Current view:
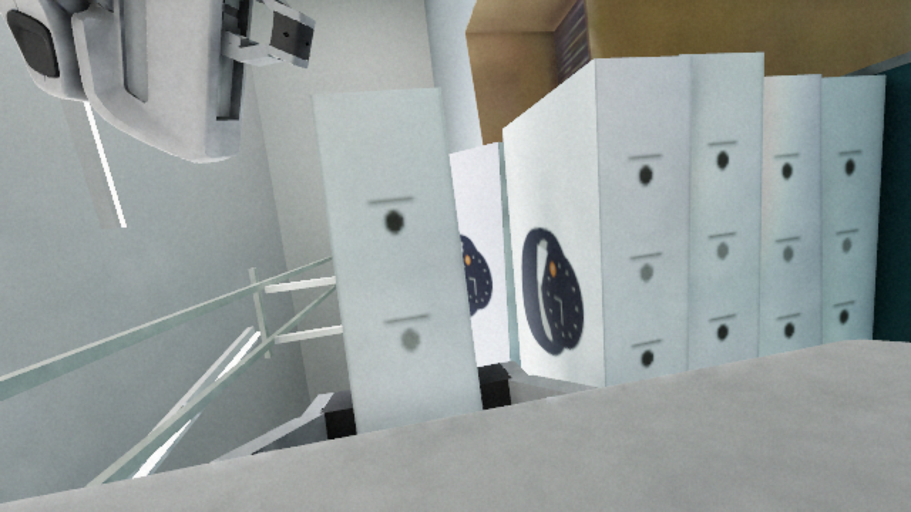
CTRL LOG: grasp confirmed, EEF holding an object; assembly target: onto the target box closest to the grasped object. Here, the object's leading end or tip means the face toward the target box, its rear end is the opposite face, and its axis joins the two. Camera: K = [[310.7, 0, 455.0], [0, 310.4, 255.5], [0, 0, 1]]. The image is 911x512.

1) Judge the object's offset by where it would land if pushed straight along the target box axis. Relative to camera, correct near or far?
Far

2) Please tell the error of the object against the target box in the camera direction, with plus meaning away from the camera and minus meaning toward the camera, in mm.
-6.7 mm

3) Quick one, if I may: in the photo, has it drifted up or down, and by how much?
Down, 13.9 mm

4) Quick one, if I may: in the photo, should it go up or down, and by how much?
Up, 13.9 mm

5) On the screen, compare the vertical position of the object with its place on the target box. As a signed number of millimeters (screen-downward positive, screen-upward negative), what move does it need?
-13.9 mm
